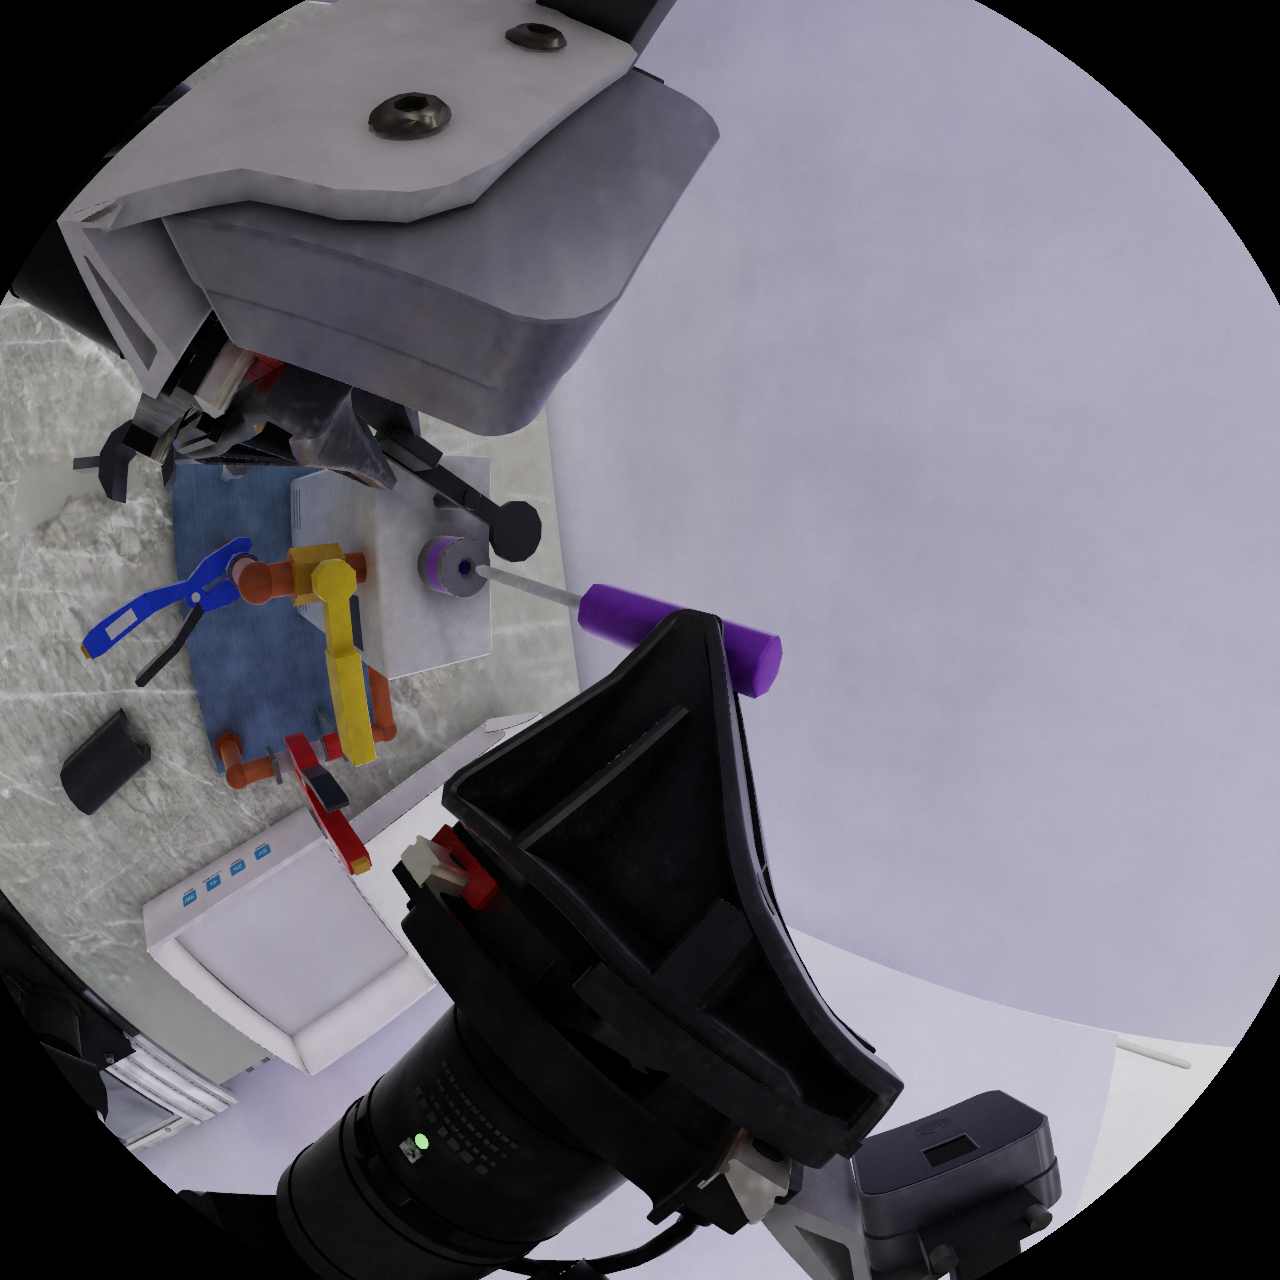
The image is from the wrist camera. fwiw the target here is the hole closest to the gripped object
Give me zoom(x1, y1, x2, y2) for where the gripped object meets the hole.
zoom(410, 510, 530, 630)
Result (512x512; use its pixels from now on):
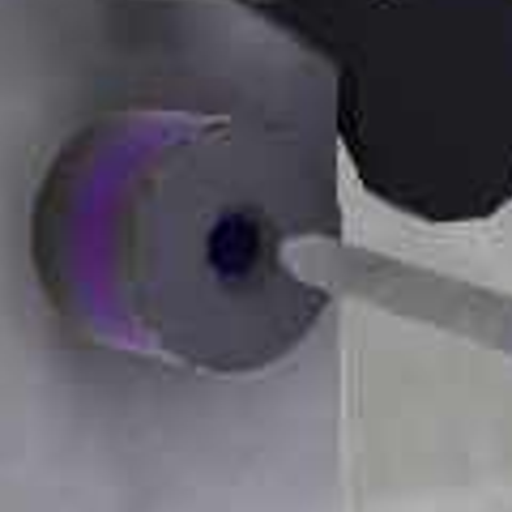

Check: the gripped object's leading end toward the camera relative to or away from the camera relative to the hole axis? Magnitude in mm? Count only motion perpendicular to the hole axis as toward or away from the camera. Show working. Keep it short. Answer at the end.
Leading end at (288, 251), hole at (240, 247)
Gap along the axis ≈ 18.3 mm
Pushed straight in, it lands at (197, 234)
Its miss has a component of 44.1 px toward the camera
Scale that way ≈ 7.69 px/mm
Offset = 44.1 / 7.69 = 5.7 mm
=> toward, 5.7 mm

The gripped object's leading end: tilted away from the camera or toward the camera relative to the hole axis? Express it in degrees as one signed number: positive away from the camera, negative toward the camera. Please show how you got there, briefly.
If it were straight, the gripped object would be seen about 34° from end-on
It's seen about 36° from end-on
Its tail end leans 36 - 34 = 2° away from the camera, so its leading end points toward the camera
=> -2

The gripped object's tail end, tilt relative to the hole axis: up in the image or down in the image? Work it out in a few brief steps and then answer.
Leading end at (288, 251)
30 mm back along its center line: (470, 311)
If it were straight, that would be at (467, 284)
The difference has a component of 25.8 px down in the image
At about 11.06 px/mm, that's 25.8 / 11.06 = 2.3 mm
Its tail end leans asin(2.3 / 30) = 4° that way, so its leading end points up in the image
=> down
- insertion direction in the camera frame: [-0.78, -0.21, 0.59]
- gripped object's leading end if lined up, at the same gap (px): (332, 265)
